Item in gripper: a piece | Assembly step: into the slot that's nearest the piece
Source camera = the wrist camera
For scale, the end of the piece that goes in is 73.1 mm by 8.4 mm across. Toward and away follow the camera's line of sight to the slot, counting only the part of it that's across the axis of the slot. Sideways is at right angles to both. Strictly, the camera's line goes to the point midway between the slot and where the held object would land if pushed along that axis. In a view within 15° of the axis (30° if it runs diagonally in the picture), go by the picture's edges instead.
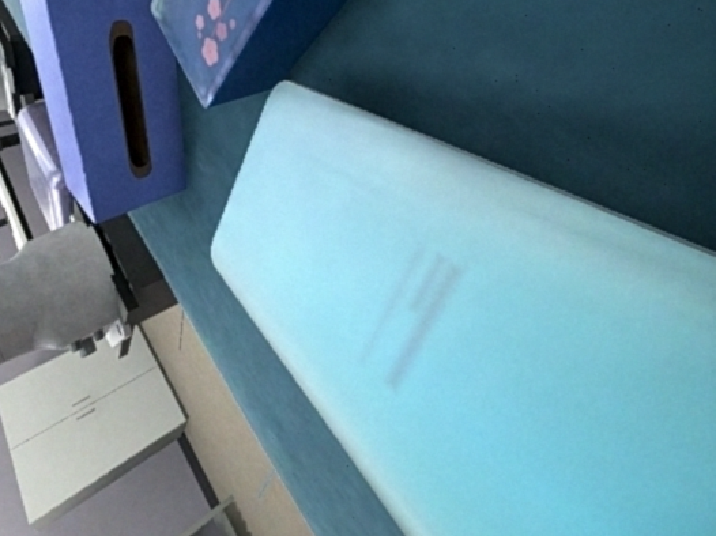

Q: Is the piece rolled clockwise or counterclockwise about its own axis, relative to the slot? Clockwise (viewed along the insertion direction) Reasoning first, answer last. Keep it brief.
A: Across its leading end, its midline runs from (213, 251) to (276, 85)
Matched to the slot, that would run from (246, 246) to (239, 84)
So it's rolled about 25° clockwise
Answer: Clockwise
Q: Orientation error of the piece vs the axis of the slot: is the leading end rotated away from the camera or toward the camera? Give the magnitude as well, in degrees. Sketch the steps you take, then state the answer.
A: Leading end at (243, 173)
50 mm back along its center line: (334, 249)
If it were straight, that would be at (356, 241)
The difference has a component of 12.0 px toward the camera
At about 1.94 px/mm, that's 12.0 / 1.94 = 6.2 mm
Its tail end leans asin(6.2 / 50) = 7° that way, so its leading end points away from the camera
Answer: Away, 7°
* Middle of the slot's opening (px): (131, 106)
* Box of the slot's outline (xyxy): [113, 35, 148, 166]
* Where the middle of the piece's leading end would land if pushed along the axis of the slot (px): (129, 104)
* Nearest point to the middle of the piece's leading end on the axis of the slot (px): (245, 174)
